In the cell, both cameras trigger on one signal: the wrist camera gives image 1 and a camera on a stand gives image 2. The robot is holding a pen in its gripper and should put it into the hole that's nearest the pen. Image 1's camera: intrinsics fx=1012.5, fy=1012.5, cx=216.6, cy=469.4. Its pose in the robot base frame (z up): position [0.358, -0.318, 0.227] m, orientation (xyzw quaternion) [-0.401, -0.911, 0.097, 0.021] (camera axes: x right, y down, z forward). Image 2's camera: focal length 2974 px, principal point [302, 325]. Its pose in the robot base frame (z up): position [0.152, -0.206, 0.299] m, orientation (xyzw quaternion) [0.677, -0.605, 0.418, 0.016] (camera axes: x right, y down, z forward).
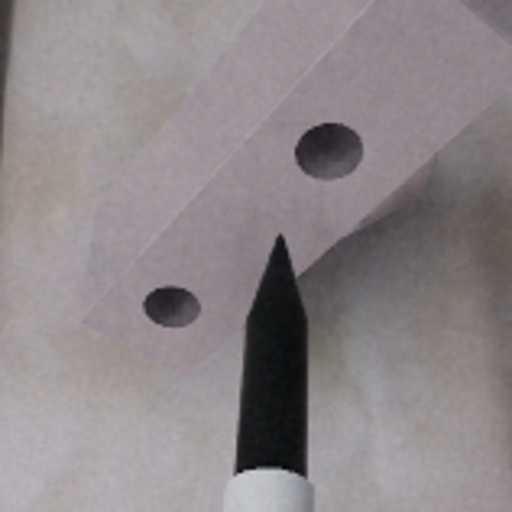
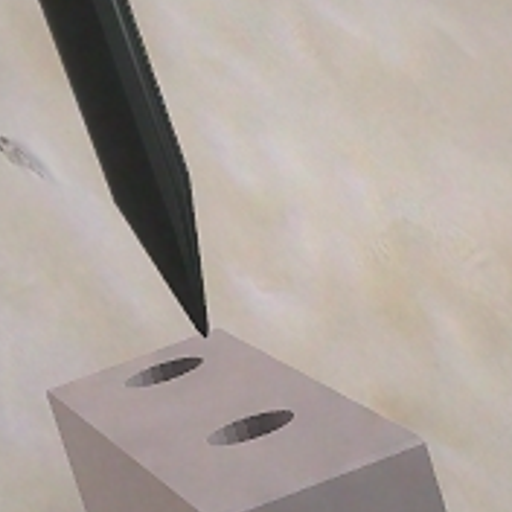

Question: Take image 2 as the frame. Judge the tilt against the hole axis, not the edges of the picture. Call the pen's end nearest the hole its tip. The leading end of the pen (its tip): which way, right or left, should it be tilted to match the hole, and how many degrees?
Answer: Left, 2.2°
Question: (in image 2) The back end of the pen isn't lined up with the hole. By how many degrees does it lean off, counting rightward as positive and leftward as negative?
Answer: -2.2°
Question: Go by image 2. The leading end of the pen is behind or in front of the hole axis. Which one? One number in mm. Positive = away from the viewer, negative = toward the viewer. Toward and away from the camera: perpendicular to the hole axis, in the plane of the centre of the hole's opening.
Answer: 9.3
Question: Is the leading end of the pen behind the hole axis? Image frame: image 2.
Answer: yes
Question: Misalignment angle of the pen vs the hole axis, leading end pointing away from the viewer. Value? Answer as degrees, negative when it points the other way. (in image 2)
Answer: -3.8
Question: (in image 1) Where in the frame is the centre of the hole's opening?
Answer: [329, 152]
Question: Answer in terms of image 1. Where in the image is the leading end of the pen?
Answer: [280, 234]
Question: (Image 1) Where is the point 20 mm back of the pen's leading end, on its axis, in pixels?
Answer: [275, 352]
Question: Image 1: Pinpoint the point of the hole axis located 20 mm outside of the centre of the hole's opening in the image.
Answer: [333, 256]
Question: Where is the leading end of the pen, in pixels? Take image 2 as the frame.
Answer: [206, 338]
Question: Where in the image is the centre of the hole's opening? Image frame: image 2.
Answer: [250, 428]
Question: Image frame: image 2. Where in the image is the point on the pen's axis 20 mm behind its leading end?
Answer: [137, 149]
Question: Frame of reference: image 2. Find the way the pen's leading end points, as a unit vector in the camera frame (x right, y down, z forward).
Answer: [0.33, 0.93, 0.15]
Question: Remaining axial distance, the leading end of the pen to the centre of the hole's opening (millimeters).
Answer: 7.8 mm
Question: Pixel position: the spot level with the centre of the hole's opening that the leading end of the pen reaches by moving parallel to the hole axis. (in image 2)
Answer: [229, 410]
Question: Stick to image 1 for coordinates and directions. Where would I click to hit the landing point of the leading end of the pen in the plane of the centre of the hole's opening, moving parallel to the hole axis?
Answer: [280, 196]
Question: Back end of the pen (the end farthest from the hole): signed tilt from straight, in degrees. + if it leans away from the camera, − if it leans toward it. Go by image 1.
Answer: 4.0°
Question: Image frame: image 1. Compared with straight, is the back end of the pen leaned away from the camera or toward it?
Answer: Away from the camera
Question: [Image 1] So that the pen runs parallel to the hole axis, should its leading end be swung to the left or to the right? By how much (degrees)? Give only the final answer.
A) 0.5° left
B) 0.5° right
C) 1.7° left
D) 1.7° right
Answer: C
